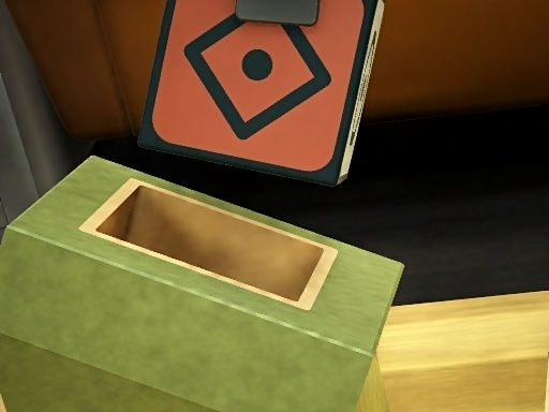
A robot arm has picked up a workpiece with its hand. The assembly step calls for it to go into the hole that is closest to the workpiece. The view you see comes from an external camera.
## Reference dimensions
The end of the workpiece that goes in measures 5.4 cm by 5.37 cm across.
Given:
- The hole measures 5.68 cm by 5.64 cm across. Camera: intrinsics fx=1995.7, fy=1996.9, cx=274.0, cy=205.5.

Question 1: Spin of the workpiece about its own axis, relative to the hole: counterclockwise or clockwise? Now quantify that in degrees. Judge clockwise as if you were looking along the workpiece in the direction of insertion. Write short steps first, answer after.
Across its leading end, its midline runs from (150, 145) to (342, 184)
Matched to the hole, that would run from (151, 145) to (342, 184)
So it's rolled about 1° counterclockwise
Answer: counterclockwise, 1 degree
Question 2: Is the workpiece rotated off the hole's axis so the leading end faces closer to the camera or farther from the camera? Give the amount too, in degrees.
closer, 12 degrees
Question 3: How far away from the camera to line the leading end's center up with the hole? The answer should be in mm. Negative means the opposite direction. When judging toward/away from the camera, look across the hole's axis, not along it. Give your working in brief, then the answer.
Leading end at (246, 164), hole at (215, 240)
Gap along the axis ≈ 22.7 mm
Pushed straight in, it lands at (221, 240)
Its miss has a component of 1.5 px farther from the camera
Scale that way ≈ 1.04 px/mm
Offset = 1.5 / 1.04 = 1.4 mm
Answer: -1.4
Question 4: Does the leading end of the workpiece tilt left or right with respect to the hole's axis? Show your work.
Leading end at (246, 164)
30 mm back along its center line: (267, 55)
If it were straight, that would be at (279, 61)
The difference has a component of 12.8 px left
At about 3.72 px/mm, that's 12.8 / 3.72 = 3.4 mm
Its rear end leans asin(3.4 / 30) = 7° that way, so its leading end points right
Answer: right
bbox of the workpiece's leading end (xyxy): [135, 143, 346, 187]
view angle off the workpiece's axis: 88 degrees
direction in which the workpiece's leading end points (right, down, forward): [-0.20, 0.98, 0.06]
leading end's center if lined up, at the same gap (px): (239, 163)
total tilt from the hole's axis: 13 degrees
